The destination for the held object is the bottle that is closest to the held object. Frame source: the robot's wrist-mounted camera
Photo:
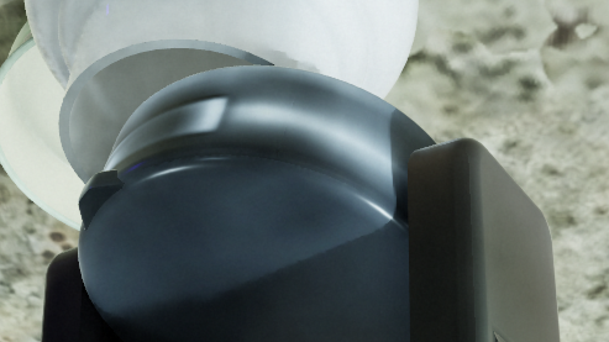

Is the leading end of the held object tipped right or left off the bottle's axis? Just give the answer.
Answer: right
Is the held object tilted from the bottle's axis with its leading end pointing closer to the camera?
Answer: no
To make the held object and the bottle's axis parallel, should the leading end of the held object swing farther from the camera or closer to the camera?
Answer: closer
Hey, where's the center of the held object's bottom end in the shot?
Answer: (286, 208)
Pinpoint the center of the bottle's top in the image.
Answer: (195, 145)
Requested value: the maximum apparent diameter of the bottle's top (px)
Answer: 277
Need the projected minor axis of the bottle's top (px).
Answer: 191
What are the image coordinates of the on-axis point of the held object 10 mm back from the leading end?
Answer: (267, 273)
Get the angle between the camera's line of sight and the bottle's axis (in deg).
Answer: 46
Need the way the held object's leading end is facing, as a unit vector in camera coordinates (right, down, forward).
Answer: [0.22, -0.70, 0.68]
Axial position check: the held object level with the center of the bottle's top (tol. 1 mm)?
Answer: no
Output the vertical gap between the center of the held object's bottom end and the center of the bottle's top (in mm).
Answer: 7.3
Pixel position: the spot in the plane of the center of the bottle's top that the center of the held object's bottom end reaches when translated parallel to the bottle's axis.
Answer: (291, 160)
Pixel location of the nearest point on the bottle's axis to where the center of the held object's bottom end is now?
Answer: (186, 192)
